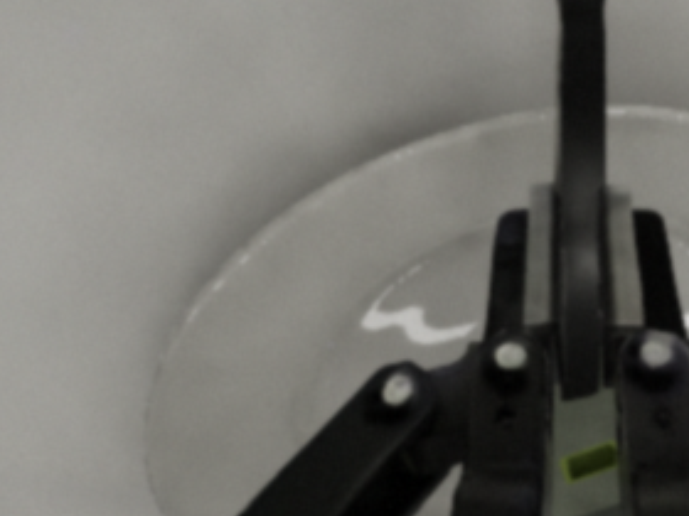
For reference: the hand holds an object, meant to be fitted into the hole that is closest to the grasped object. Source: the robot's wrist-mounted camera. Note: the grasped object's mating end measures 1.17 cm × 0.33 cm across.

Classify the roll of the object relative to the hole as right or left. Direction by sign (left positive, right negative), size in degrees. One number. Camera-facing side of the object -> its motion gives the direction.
+2
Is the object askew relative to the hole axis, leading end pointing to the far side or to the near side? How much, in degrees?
2° to the far side
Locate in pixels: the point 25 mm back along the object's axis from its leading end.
(578,335)
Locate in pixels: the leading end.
(578,393)
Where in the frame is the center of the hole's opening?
(592,461)
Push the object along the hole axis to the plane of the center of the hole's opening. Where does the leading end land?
(591,461)
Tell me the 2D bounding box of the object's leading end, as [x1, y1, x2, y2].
[558, 385, 599, 402]
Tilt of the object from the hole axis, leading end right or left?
Left
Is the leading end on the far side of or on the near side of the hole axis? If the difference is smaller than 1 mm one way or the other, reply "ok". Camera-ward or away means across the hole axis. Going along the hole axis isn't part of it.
ok
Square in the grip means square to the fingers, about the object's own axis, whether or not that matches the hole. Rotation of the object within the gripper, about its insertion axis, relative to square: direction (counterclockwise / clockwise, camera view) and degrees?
counterclockwise, 14°
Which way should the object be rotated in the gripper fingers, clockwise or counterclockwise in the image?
Clockwise
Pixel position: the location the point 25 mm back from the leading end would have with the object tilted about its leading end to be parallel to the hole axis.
(567,334)
